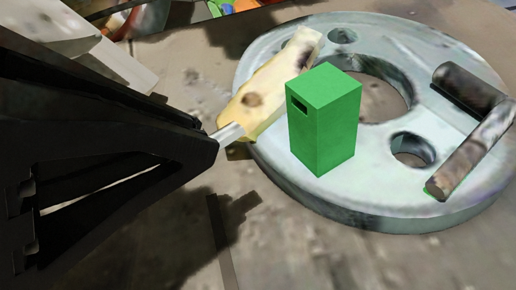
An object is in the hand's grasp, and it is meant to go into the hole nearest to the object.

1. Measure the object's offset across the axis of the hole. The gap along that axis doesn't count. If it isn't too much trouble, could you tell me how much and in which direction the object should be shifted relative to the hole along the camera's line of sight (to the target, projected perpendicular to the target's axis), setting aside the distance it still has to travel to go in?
5.0 mm away from the camera

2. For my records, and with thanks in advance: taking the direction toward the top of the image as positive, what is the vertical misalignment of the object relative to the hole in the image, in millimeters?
+4.0 mm

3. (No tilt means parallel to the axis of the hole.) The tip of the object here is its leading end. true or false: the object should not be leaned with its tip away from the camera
false

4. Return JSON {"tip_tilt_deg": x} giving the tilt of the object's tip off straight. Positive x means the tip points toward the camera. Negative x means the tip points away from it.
{"tip_tilt_deg": 4}

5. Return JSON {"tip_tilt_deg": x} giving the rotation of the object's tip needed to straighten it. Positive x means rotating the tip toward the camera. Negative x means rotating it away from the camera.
{"tip_tilt_deg": -4}
